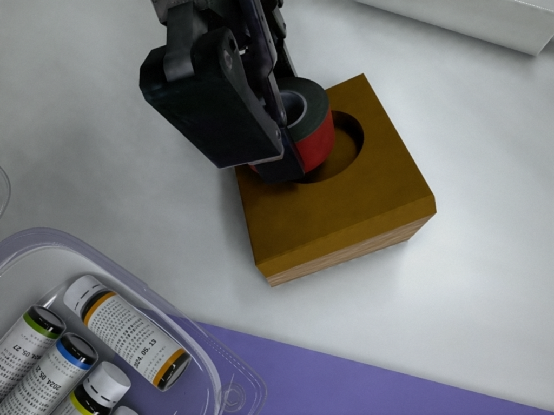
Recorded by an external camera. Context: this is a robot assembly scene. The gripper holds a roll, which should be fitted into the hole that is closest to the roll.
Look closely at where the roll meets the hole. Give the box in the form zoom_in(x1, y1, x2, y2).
zoom_in(150, 10, 370, 230)
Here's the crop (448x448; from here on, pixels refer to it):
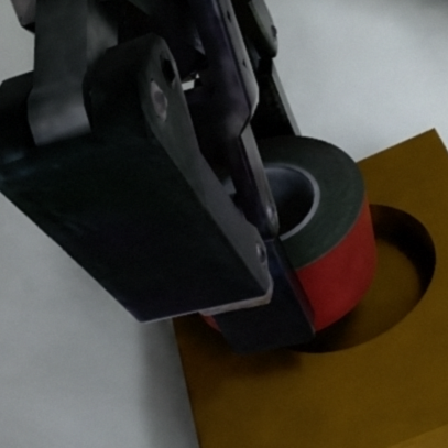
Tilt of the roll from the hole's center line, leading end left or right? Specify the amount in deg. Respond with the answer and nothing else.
Left, 7.2°
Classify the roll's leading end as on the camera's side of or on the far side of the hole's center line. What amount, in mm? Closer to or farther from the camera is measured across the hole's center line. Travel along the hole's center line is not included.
Far side, 5 mm
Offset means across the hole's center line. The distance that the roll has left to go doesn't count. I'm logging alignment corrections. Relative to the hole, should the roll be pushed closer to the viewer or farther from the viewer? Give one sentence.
It should be pushed closer to the viewer.
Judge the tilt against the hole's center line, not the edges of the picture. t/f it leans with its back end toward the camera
true
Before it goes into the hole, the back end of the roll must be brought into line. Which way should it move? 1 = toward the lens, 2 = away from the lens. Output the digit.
2
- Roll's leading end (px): (282, 269)
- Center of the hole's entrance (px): (338, 274)
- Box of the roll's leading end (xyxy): [190, 203, 376, 343]
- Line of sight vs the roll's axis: 44.0°
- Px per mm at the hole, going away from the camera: 2.6
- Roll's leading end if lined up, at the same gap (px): (332, 261)
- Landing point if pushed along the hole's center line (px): (288, 282)
